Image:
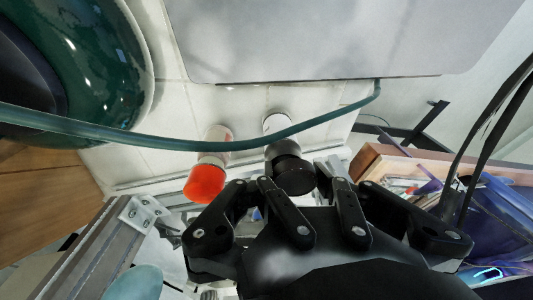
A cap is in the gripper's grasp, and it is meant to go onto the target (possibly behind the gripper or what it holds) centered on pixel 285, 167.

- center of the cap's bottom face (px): (293, 173)
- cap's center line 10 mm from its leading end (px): (294, 181)
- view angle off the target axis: 48°
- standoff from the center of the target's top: 9.4 mm
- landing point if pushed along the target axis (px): (291, 167)
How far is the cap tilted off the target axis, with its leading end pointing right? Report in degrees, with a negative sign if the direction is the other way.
+4
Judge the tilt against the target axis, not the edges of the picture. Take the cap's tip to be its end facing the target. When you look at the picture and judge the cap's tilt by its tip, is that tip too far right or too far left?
The tip is too far right.
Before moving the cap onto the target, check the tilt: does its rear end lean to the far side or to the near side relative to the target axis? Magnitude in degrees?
near side, 1°
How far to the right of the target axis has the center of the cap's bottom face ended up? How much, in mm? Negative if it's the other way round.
+6.4
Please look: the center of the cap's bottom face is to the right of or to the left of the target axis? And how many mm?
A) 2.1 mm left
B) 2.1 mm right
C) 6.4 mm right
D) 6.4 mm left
C
